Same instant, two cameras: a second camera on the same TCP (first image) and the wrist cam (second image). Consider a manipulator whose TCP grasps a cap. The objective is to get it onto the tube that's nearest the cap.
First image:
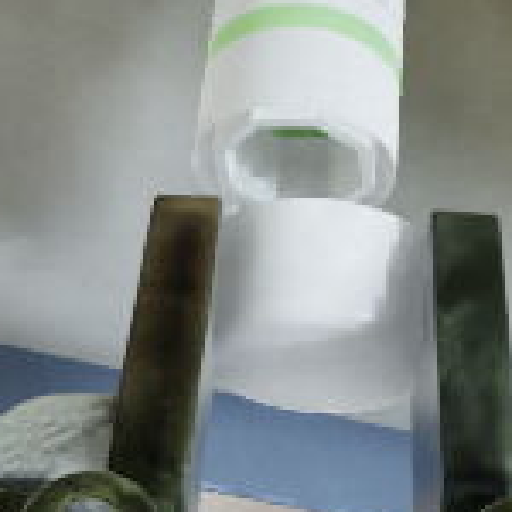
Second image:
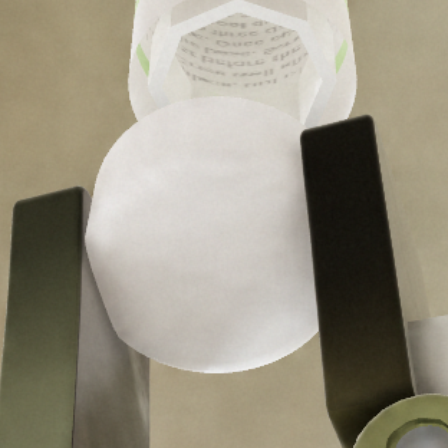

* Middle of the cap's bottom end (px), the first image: [321, 254]
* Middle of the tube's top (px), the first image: [293, 170]
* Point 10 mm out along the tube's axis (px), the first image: [288, 239]
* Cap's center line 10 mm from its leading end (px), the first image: [314, 337]
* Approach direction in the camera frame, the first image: [0.07, -0.80, 0.60]
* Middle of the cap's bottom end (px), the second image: [218, 205]
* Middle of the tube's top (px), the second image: [242, 84]
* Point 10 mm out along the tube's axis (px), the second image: [241, 132]
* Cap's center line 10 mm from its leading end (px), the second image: [215, 252]
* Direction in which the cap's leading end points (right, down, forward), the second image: [0.00, -0.44, 0.90]
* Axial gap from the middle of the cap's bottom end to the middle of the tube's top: 15.0 mm
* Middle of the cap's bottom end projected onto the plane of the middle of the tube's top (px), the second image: [221, 130]
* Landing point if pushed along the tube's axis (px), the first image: [328, 147]
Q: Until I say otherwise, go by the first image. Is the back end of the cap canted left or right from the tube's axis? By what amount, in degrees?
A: Left, 1°
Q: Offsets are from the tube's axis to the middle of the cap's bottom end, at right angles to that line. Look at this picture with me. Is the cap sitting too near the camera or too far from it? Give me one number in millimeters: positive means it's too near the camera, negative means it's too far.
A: +4.6 mm
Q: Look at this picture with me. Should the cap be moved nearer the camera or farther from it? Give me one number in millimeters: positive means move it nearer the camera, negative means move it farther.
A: -4.6 mm
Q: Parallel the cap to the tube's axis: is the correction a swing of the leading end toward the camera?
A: No
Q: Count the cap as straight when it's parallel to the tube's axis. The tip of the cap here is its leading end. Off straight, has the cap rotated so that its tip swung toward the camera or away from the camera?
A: Toward the camera
